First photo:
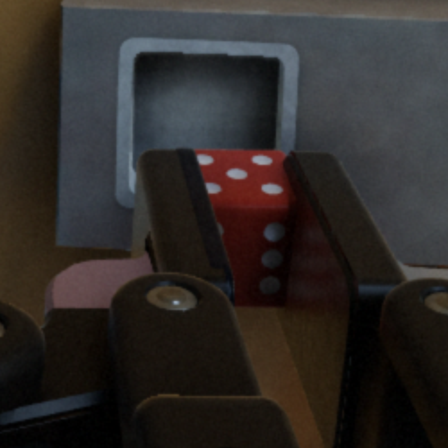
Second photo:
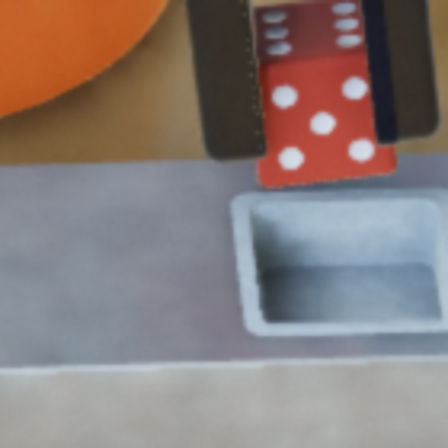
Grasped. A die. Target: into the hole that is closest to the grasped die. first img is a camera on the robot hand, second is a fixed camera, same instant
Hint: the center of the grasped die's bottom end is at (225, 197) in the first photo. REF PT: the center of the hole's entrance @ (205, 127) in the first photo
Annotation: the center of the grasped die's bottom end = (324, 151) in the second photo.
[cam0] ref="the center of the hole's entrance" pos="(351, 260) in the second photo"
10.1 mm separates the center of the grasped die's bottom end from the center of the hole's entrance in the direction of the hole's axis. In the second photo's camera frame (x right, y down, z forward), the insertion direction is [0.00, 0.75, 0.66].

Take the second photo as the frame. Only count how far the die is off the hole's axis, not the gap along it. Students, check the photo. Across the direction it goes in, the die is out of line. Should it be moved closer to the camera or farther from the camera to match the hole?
Closer
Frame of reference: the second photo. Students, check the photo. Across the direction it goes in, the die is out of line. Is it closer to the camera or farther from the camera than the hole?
Farther
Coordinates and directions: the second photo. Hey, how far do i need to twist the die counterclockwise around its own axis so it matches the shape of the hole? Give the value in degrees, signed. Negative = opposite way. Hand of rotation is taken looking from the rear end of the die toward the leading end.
1
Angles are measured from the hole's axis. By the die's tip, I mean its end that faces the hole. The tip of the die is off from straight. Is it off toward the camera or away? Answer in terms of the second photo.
toward
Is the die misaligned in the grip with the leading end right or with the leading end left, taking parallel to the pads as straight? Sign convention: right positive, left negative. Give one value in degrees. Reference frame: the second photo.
-1
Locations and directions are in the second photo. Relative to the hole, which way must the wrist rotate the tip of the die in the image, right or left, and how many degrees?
Left, 7 degrees
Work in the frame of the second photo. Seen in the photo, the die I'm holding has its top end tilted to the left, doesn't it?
Yes
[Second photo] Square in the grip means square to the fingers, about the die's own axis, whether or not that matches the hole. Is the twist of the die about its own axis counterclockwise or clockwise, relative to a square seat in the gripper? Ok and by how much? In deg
counterclockwise, 2°
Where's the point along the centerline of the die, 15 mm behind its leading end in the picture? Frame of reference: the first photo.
(241, 257)
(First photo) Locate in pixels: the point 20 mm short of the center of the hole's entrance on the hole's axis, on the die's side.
(208, 171)
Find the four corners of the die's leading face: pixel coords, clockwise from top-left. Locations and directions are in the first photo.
(171, 145), (286, 147), (276, 247), (165, 246)
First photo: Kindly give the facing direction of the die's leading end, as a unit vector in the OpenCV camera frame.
[-0.03, -0.34, 0.94]
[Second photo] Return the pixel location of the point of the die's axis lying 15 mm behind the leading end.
(311, 31)
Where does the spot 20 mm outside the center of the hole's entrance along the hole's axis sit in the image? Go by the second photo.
(357, 117)
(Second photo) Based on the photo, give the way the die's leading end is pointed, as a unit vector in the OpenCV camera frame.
[0.12, 0.84, 0.52]
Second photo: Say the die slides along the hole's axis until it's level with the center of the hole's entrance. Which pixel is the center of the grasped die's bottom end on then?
(321, 223)
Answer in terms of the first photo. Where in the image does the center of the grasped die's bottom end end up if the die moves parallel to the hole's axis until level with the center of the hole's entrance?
(222, 173)
